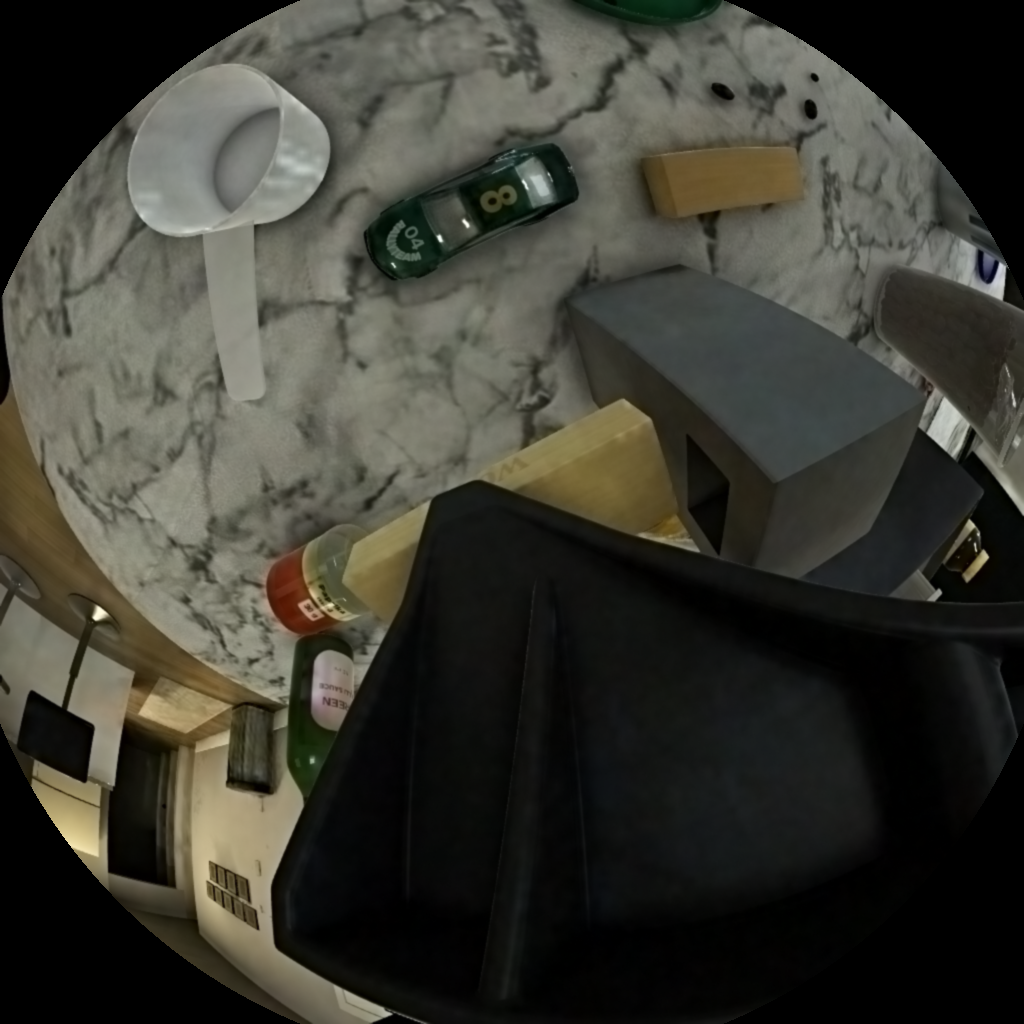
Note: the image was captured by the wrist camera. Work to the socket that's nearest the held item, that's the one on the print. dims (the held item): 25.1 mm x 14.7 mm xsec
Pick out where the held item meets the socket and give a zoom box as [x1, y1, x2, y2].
[160, 90, 780, 710]
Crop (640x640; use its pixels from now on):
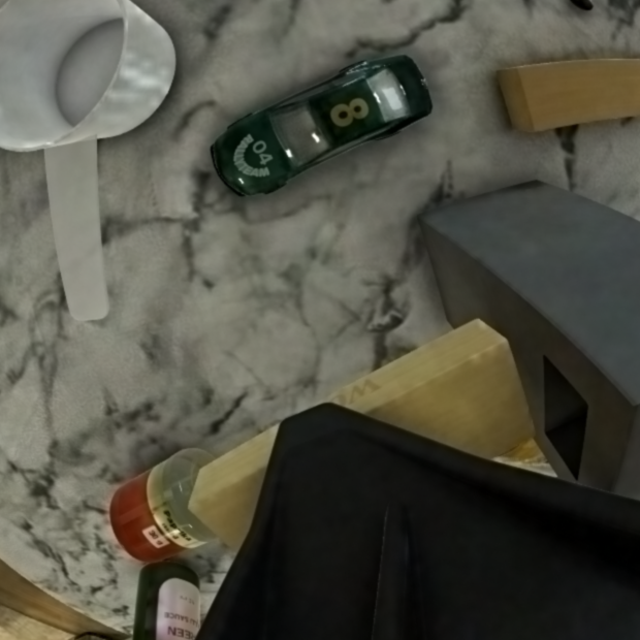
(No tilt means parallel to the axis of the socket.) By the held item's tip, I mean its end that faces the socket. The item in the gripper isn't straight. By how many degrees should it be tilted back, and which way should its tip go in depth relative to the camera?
3°, tip away from the camera
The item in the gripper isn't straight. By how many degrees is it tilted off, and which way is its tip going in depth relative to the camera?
3°, tip toward the camera
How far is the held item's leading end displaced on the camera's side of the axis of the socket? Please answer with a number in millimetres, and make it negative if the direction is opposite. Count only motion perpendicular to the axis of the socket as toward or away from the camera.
+6
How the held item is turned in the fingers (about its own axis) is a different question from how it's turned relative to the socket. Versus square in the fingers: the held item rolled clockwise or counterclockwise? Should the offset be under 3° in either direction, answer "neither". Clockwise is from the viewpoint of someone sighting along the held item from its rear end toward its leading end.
Counterclockwise
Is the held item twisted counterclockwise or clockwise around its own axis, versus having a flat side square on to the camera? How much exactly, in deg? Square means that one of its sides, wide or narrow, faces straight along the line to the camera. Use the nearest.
34° clockwise
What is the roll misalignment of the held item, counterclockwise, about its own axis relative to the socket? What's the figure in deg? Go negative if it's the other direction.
+13
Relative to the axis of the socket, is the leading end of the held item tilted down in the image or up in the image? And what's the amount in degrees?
5° up
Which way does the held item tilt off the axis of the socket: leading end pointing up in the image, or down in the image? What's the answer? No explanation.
Up
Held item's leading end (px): (509, 376)
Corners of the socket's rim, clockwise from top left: (543, 353), (588, 404), (577, 482), (544, 433)
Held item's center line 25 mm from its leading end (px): (407, 429)
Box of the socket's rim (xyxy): [543, 353, 588, 482]
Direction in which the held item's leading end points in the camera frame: [0.88, -0.45, -0.15]
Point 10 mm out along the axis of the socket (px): (526, 437)
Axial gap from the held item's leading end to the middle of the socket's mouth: 10 mm
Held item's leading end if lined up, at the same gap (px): (526, 437)
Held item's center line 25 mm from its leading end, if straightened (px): (403, 420)
